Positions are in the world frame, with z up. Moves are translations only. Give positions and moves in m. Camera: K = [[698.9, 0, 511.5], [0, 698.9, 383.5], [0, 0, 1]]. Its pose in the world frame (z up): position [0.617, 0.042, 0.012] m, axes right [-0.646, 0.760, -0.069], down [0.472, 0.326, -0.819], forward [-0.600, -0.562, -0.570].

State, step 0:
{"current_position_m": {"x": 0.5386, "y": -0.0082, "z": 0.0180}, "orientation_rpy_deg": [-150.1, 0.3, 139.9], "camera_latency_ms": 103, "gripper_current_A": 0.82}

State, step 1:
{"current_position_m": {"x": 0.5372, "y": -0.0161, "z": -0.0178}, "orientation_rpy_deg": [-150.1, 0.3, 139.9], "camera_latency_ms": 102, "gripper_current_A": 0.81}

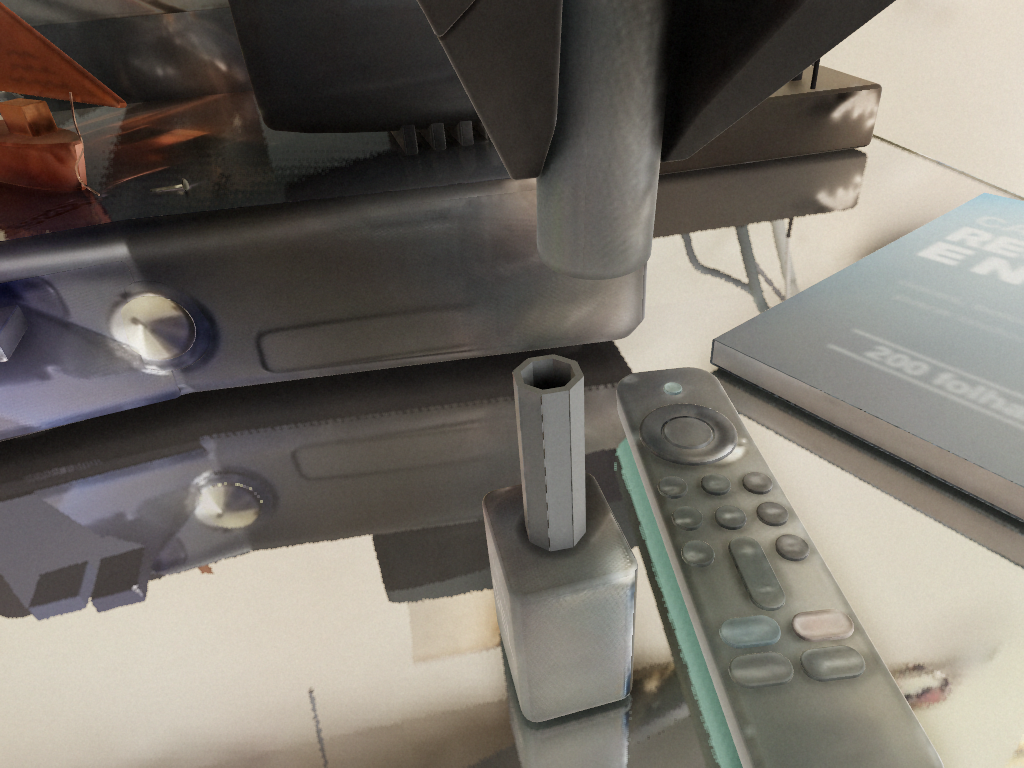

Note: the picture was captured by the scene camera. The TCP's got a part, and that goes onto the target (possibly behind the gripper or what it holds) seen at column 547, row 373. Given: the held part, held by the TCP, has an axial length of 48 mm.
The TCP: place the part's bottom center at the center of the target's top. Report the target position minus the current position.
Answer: {"x": 0.0005, "y": -0.0098, "z": -0.0264}

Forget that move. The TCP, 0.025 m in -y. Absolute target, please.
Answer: {"x": 0.5372, "y": -0.0411, "z": -0.0178}
